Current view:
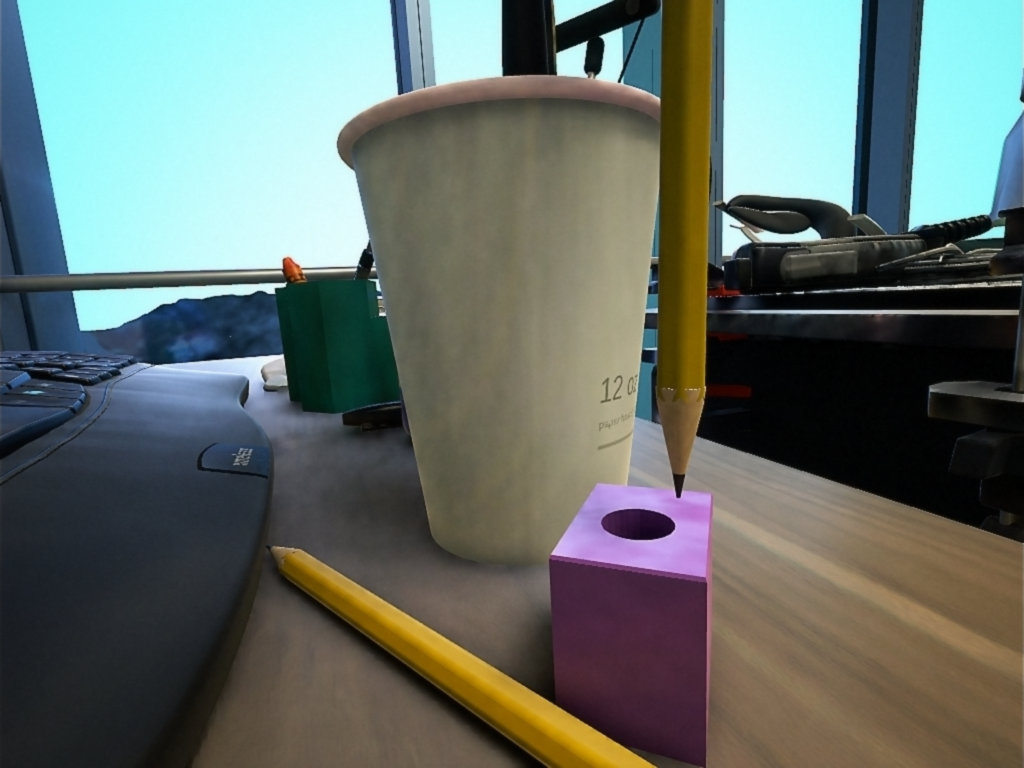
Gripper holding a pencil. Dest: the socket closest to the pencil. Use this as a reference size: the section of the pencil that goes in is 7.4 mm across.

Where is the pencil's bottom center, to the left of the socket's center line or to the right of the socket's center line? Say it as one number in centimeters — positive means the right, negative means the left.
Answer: 0.6
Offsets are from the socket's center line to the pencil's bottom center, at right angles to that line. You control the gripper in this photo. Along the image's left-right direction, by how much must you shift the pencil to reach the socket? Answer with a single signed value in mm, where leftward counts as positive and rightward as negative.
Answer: +6 mm
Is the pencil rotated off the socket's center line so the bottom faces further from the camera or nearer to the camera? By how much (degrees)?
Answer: 4° nearer
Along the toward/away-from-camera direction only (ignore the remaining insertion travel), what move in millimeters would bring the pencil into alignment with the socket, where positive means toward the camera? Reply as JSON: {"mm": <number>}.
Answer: {"mm": -2}
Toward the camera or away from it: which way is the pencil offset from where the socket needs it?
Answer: Toward
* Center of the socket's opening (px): (637, 523)
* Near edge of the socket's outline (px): (636, 540)
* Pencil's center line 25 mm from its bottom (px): (681, 337)
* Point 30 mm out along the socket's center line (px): (634, 343)
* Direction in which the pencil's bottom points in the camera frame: [0.02, 0.99, 0.10]
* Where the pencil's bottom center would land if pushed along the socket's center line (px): (678, 531)
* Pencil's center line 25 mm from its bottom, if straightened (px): (677, 338)
